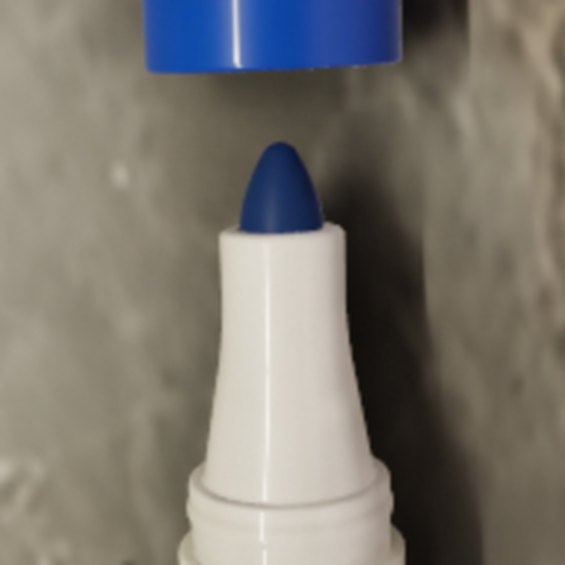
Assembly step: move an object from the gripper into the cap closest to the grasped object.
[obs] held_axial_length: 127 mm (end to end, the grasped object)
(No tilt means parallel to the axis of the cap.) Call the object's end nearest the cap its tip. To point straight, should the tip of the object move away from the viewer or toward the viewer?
toward

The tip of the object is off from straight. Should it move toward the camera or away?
toward

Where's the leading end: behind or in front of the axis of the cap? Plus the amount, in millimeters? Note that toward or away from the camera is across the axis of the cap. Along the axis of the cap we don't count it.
Unclear from this view: somewhere between 10.0 mm in front and 6.0 mm behind. A closer look or another angle would help.

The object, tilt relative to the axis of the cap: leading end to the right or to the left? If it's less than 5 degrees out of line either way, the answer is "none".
none

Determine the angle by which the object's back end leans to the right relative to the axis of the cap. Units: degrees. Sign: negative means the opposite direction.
-1

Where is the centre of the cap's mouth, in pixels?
(273, 64)

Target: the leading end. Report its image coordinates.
(279, 141)

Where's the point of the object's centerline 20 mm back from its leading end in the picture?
(289, 484)

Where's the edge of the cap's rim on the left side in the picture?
(161, 70)

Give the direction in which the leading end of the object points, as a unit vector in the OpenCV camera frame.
[-0.01, -0.91, -0.41]

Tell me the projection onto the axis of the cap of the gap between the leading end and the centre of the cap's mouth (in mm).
4.3 mm

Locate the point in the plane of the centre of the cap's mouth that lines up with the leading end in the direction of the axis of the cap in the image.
(276, 65)

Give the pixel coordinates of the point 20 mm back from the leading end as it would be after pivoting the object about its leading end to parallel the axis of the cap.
(293, 476)
